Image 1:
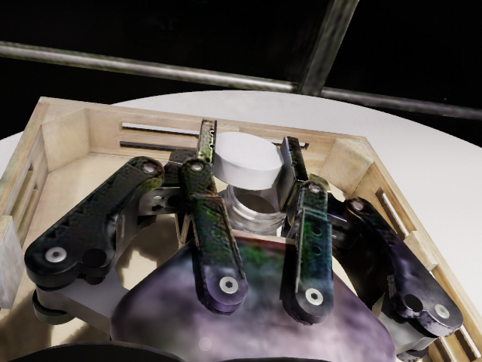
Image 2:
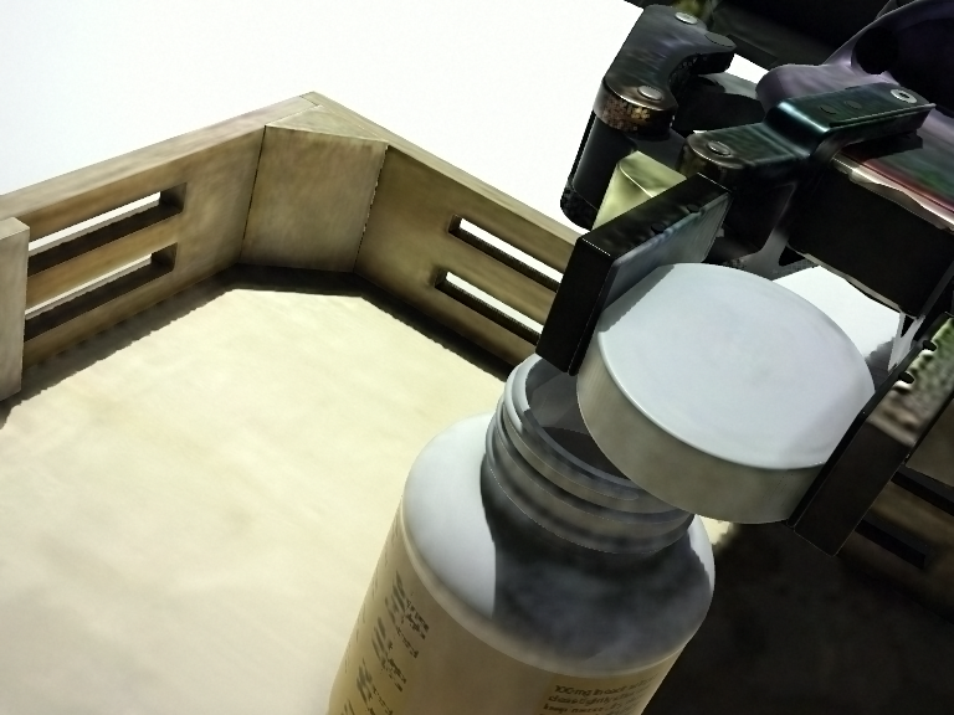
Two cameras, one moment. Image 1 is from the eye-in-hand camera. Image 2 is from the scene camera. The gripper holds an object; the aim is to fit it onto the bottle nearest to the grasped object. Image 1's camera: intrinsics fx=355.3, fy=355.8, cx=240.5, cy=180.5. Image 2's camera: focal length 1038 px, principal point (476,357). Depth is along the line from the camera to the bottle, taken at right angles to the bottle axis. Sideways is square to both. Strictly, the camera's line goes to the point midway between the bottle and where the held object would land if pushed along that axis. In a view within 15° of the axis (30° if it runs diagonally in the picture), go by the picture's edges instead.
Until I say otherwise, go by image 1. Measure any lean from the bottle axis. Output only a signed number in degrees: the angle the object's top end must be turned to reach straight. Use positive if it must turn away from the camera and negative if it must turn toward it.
-11

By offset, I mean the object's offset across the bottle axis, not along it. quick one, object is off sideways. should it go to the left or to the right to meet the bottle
to the right

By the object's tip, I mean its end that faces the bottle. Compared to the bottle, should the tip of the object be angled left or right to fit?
Left.
